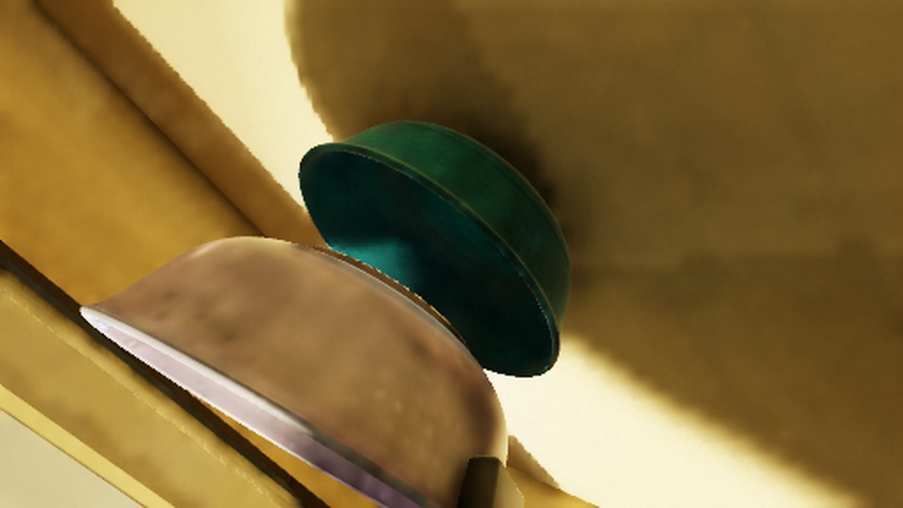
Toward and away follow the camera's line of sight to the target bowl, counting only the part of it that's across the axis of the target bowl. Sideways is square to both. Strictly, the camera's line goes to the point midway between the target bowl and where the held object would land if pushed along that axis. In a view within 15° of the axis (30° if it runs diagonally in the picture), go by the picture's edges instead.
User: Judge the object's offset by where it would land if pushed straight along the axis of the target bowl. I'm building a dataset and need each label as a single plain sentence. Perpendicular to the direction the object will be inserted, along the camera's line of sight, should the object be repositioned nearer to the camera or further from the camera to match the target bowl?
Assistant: It should be repositioned further from the camera.
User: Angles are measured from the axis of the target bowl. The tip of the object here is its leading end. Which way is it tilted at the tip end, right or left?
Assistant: left
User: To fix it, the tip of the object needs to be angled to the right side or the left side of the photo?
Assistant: It needs to be angled to the right side.
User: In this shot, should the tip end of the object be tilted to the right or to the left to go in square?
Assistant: It should be tilted to the right.
